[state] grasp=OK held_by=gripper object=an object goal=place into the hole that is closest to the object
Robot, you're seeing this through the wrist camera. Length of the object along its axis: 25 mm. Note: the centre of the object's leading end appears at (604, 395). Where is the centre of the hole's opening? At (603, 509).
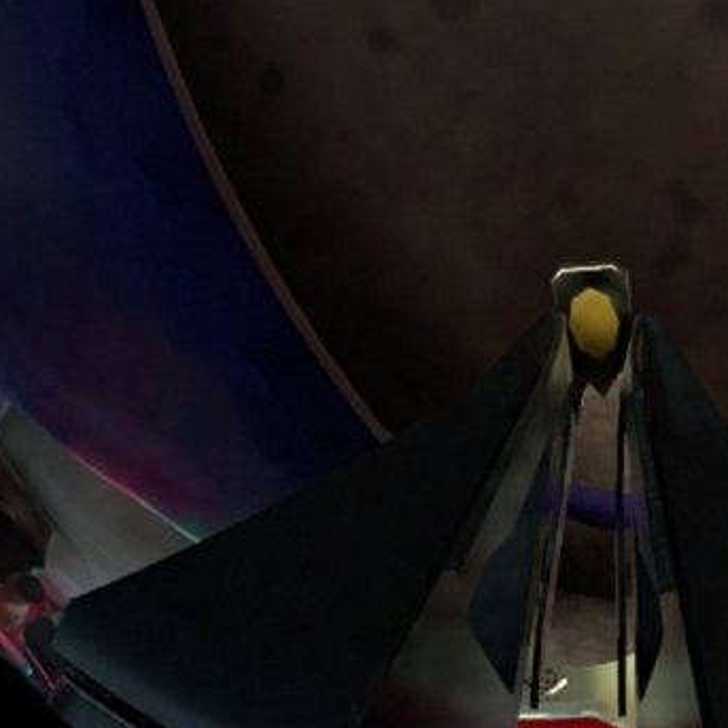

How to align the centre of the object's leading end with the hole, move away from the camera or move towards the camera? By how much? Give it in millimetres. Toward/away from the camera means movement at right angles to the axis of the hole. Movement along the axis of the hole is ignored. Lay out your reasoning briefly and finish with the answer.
Leading end at (604, 395), hole at (603, 509)
Gap along the axis ≈ 24.5 mm
Pushed straight in, it lands at (581, 481)
Its miss has a component of 21.4 px away from the camera
Scale that way ≈ 3.8 px/mm
Offset = 21.4 / 3.8 = 5.6 mm
=> Towards, 5.6 mm
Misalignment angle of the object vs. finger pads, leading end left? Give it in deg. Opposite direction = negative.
-7
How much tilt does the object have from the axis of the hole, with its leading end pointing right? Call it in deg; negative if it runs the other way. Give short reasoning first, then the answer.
Leading end at (604, 395)
20 mm back along its center line: (591, 292)
If it were straight, that would be at (627, 301)
The difference has a component of 37.8 px left
At about 6.39 px/mm, that's 37.8 / 6.39 = 5.9 mm
Its back end leans asin(5.9 / 20) = 17° that way, so its leading end points right
=> 17
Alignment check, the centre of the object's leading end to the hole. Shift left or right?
Right
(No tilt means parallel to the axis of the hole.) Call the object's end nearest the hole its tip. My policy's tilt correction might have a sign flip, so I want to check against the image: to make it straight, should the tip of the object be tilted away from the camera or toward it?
The tip should be tilted away from the camera.
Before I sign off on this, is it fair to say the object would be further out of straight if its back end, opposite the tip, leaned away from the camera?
Yes
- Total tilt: 18 degrees
